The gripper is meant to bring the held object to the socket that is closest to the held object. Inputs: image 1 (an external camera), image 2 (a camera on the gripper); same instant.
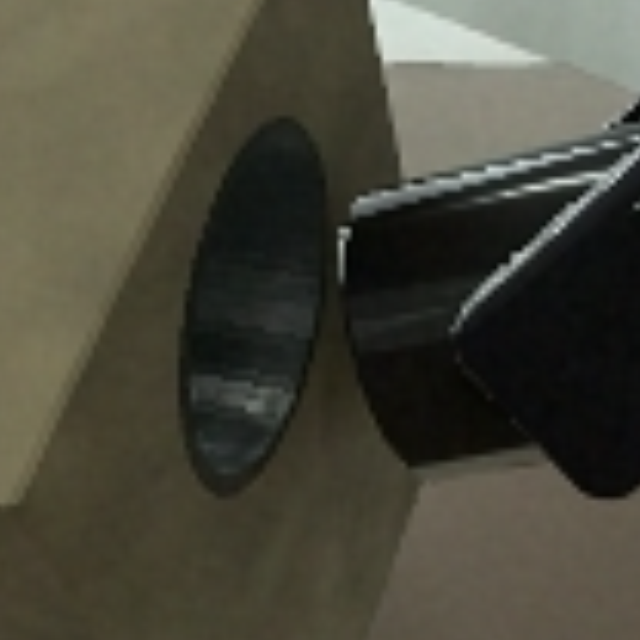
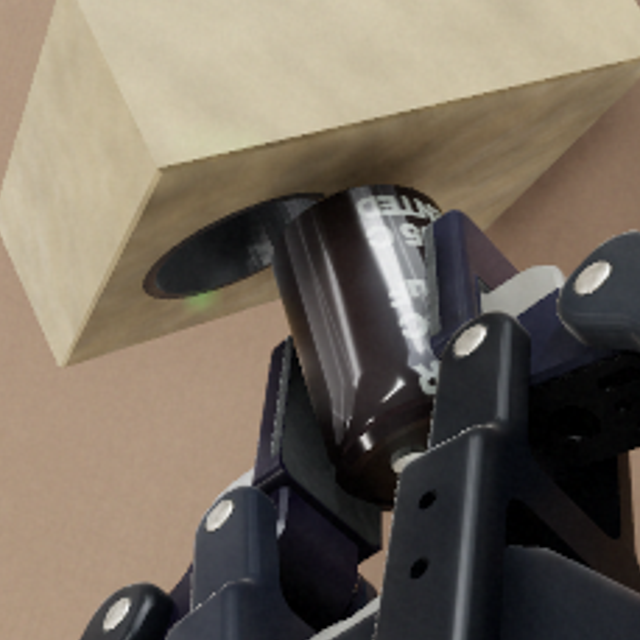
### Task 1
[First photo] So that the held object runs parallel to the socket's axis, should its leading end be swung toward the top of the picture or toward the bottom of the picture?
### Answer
Up

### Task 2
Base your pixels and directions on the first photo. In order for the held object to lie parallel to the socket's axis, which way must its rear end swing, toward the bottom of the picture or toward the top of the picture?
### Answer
Down

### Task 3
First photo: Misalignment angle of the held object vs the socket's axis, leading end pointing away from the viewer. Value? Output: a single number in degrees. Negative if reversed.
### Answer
6.7

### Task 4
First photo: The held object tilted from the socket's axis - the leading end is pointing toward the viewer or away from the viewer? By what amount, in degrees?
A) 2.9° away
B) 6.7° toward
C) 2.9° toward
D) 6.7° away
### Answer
D

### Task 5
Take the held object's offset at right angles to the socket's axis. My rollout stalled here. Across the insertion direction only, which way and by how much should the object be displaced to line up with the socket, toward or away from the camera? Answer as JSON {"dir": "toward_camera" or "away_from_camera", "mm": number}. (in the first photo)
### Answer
{"dir": "toward_camera", "mm": 18.0}

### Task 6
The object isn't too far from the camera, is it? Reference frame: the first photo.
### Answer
Yes, it is.
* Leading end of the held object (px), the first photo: (400, 337)
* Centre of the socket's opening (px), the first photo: (262, 308)
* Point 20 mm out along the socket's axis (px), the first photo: (473, 349)
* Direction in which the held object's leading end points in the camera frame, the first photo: [-0.85, 0.14, 0.51]
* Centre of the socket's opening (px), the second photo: (241, 247)
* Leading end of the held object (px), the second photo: (358, 243)
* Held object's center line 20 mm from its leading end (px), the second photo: (391, 336)
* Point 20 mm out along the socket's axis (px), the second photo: (291, 351)
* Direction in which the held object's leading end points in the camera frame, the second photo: [-0.30, -0.77, 0.56]
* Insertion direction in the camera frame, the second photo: [-0.45, -0.87, 0.19]
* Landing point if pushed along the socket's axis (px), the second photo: (336, 200)
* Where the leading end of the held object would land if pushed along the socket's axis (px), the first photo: (321, 322)

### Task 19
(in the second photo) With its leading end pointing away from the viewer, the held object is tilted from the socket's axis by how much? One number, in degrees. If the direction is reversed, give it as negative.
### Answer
22.5

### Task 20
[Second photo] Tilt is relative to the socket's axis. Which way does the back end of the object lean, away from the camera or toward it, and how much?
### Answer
Toward the camera, 22.5 degrees.

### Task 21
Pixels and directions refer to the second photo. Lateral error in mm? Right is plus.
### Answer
18.0 mm
